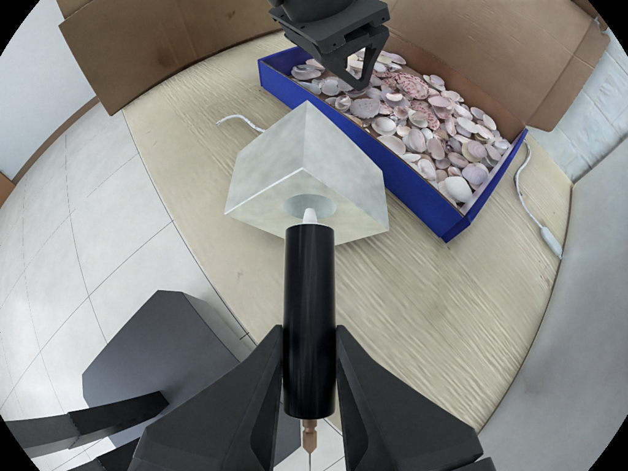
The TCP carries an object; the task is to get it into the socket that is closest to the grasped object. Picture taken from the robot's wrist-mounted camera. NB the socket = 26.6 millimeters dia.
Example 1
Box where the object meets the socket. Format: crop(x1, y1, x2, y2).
crop(170, 160, 430, 420)
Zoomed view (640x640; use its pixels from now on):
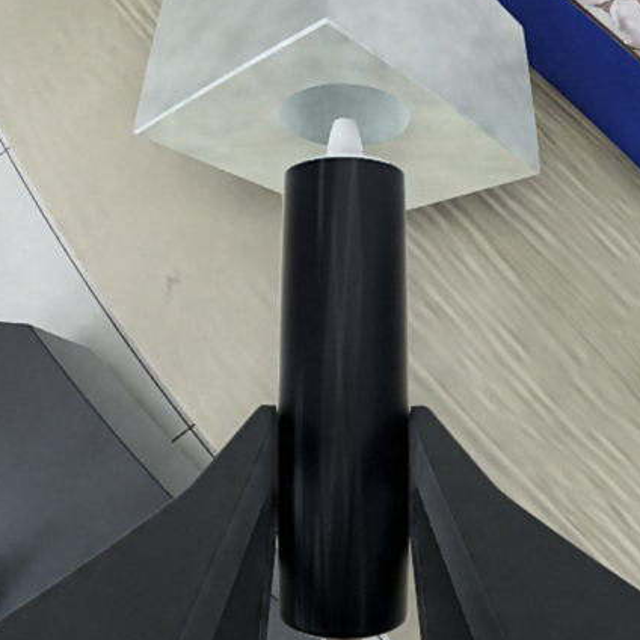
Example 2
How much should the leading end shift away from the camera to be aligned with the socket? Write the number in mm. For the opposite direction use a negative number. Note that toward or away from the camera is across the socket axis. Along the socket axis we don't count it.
0.2
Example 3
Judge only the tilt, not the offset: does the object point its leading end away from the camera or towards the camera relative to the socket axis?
Towards
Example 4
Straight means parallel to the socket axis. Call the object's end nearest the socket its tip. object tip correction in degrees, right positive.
2
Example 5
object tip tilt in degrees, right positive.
-2
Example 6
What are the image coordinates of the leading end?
[344, 122]
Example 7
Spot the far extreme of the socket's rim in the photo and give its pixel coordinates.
[343, 147]
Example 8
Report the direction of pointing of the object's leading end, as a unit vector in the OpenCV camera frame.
[0.00, -0.95, 0.32]
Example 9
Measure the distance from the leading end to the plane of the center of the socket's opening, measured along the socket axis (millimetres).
1.2
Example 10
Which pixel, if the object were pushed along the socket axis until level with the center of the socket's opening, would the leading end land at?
[344, 117]
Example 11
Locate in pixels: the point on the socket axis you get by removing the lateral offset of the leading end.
[344, 123]
